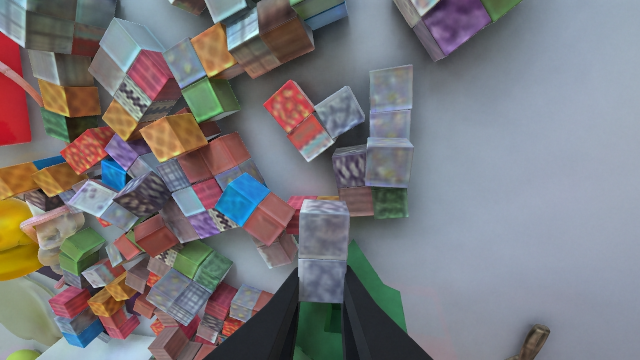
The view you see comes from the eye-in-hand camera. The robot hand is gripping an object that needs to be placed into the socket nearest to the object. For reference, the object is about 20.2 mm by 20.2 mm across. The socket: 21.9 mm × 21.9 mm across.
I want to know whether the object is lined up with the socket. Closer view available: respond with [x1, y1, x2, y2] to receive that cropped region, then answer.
[200, 150, 410, 360]
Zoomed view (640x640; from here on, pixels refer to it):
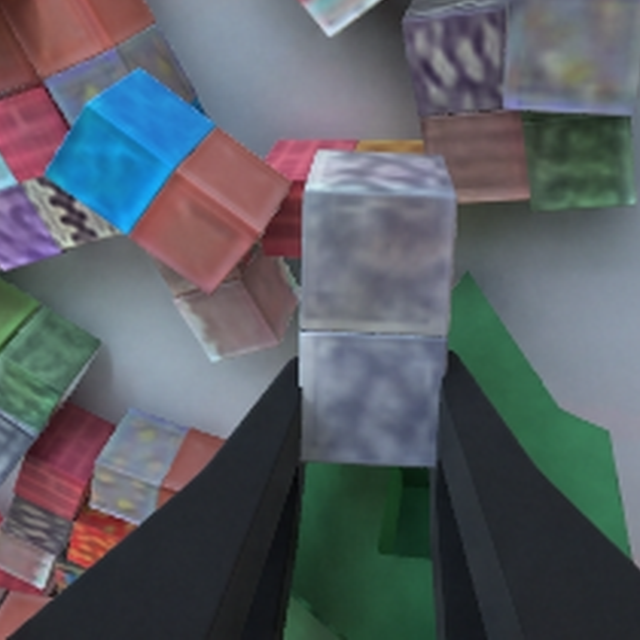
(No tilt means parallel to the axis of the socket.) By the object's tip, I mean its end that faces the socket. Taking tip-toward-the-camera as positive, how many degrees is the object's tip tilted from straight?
10.3 degrees
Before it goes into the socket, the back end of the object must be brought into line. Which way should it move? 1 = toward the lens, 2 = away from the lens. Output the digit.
1
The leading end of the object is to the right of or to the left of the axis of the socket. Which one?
Left
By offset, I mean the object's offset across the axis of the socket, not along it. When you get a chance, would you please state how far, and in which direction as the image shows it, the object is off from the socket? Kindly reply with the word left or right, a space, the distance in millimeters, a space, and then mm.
left 11.8 mm
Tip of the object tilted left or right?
Left
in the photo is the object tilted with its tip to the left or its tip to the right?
left
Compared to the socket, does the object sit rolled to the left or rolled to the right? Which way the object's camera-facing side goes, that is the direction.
Right
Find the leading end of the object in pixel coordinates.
[368, 420]
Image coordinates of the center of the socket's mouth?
[452, 495]
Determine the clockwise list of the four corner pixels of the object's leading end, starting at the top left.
[309, 378], [429, 384], [440, 470], [296, 463]
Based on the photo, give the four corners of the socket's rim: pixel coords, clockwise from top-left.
[396, 436], [517, 444], [521, 569], [376, 554]
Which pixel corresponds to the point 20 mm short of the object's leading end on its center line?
[374, 300]
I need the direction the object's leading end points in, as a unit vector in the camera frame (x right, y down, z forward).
[-0.04, 0.98, 0.18]
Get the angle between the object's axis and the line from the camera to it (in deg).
54.0
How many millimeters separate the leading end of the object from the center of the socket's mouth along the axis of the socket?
19.3 mm
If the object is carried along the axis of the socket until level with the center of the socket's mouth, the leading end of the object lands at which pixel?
[381, 509]
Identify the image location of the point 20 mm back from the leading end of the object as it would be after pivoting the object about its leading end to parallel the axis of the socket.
[353, 314]
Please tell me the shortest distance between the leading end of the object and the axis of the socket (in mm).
11.8
